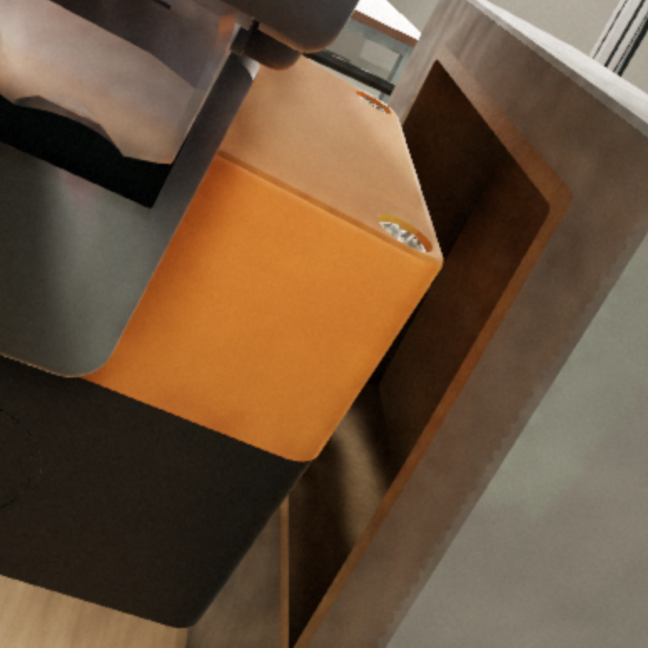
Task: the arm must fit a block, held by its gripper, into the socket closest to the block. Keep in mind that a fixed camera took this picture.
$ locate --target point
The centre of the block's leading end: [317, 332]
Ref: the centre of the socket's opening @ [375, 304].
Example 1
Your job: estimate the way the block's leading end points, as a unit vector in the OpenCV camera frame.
[0.83, 0.44, 0.33]

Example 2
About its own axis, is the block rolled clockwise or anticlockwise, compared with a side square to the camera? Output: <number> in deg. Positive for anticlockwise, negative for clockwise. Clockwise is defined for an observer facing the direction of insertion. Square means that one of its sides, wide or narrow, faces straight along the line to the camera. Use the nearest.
-27

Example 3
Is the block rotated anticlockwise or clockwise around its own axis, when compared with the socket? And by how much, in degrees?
clockwise, 1°

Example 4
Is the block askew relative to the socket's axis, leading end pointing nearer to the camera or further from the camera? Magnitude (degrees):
further, 1°

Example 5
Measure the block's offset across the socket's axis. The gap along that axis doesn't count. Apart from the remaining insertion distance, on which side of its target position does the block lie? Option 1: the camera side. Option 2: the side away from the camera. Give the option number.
2

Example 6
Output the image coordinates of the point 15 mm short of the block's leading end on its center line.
[234, 294]

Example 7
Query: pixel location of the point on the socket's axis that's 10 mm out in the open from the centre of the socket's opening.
[317, 282]

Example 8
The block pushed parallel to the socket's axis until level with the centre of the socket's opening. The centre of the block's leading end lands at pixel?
[346, 342]

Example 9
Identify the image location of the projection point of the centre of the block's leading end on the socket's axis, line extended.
[345, 292]
